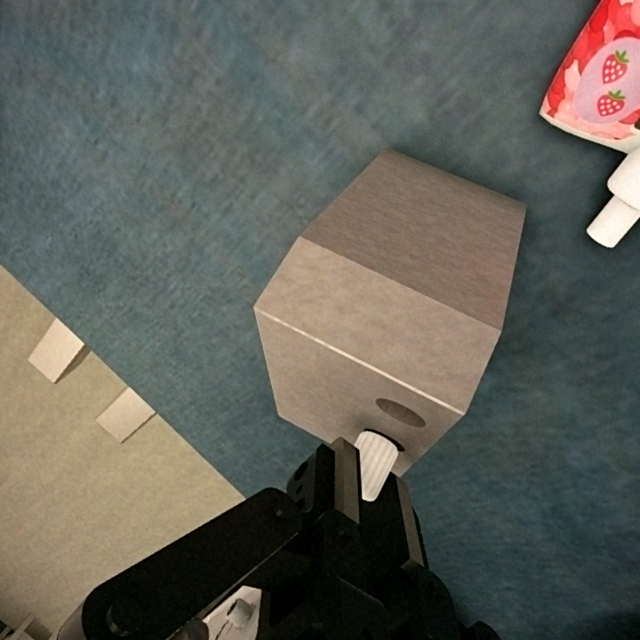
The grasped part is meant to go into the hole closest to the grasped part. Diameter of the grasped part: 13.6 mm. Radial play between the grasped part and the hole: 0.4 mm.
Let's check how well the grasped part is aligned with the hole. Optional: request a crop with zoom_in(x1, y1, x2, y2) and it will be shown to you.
zoom_in(310, 410, 410, 510)
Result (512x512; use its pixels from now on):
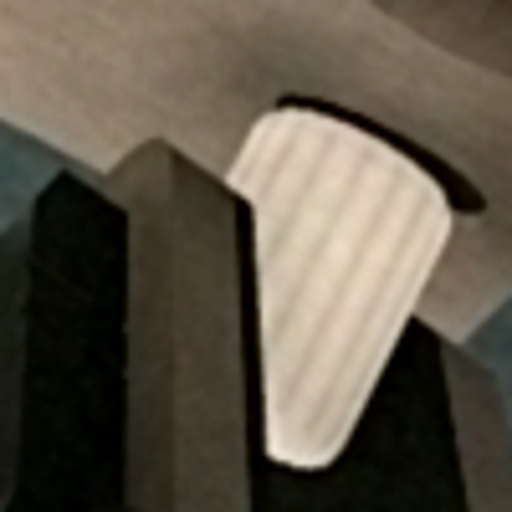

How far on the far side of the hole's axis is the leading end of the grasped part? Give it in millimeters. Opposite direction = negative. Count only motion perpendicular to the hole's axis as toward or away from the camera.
1.4

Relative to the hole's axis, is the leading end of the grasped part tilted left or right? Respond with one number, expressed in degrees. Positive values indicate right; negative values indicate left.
1
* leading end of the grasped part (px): (361, 157)
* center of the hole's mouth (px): (380, 154)
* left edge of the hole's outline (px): (275, 99)
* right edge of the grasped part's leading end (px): (458, 210)
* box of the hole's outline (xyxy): [275, 94, 487, 213]
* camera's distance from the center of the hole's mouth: 18.5 cm

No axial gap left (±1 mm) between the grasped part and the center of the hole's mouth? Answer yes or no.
yes
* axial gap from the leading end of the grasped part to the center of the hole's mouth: 0.4 mm
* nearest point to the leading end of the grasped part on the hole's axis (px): (377, 160)
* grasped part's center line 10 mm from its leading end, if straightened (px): (291, 299)
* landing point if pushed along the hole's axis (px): (364, 151)
